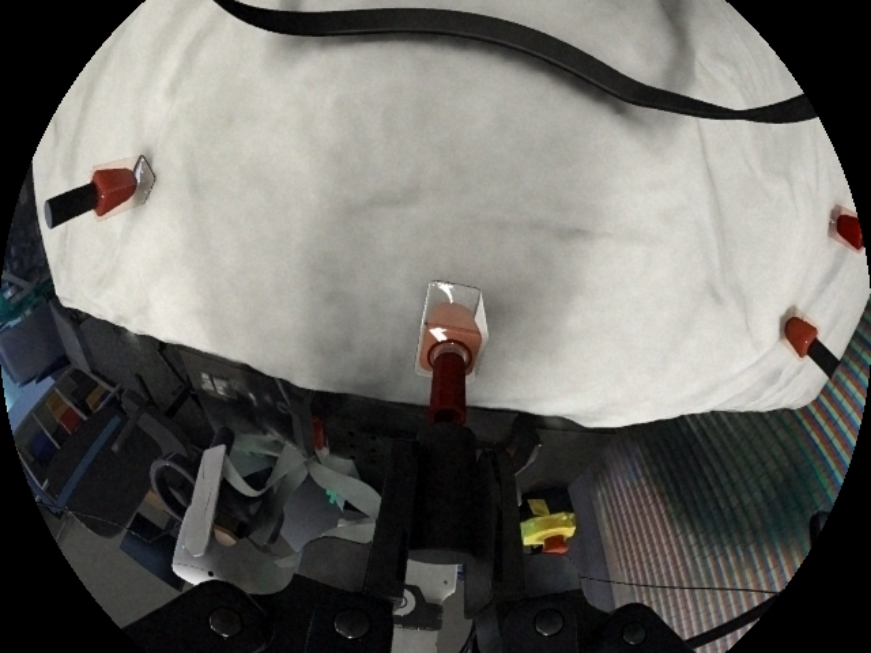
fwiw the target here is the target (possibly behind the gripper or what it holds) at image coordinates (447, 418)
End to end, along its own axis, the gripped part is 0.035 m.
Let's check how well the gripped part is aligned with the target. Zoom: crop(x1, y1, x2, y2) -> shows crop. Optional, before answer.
crop(320, 320, 610, 610)
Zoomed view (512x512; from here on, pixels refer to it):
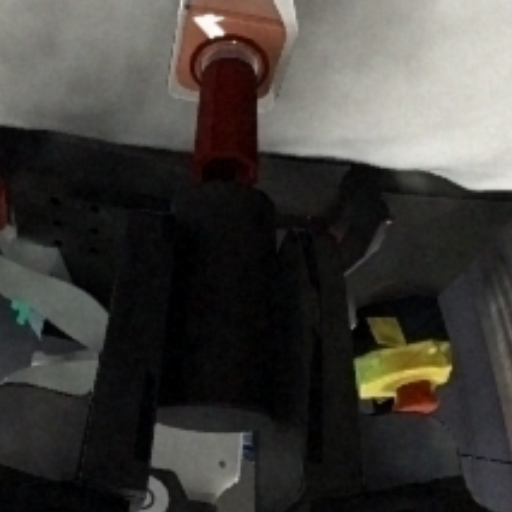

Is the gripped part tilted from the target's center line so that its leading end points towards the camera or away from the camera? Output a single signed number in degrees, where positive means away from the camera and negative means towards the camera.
-1

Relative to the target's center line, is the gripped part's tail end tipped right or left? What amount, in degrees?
left, 1°

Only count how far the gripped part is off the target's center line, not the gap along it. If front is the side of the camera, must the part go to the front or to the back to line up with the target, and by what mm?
To the back, 4 mm.

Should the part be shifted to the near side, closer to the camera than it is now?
No
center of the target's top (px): (225, 174)
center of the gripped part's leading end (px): (223, 211)
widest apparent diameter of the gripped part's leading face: 104 px
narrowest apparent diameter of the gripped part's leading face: 60 px
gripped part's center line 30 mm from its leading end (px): (211, 389)
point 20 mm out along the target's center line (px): (221, 267)
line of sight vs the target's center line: 49°
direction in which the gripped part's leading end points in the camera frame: [0.07, -0.54, 0.84]
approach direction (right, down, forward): [0.06, -0.53, 0.85]

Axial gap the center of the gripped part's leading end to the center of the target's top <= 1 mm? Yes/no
no
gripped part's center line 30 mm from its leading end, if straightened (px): (215, 388)
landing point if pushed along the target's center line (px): (225, 157)
